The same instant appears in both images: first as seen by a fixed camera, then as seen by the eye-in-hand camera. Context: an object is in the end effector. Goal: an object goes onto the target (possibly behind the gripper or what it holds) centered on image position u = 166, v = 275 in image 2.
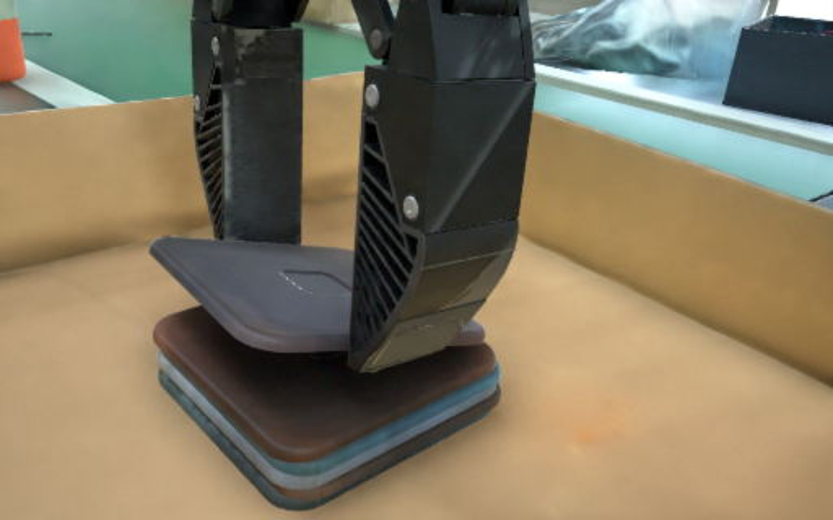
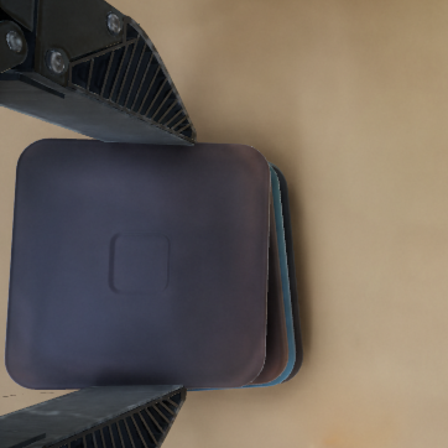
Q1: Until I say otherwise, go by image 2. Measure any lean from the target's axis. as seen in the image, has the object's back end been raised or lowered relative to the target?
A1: it's been raised.
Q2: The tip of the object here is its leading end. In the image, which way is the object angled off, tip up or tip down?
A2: Tip down
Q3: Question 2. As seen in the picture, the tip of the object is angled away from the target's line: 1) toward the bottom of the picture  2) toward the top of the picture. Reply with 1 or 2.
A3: 1
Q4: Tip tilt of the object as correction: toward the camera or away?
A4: As correction, the tip should be tilted 15° toward the camera.
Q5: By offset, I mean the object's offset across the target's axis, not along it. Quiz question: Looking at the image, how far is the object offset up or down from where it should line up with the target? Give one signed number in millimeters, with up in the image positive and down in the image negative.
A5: +4.7 mm
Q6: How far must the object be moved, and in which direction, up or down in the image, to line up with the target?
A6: 4.7 mm down
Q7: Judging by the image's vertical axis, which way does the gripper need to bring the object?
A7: Down
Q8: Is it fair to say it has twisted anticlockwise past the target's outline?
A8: No
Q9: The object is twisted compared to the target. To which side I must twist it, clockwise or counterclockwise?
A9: Counterclockwise
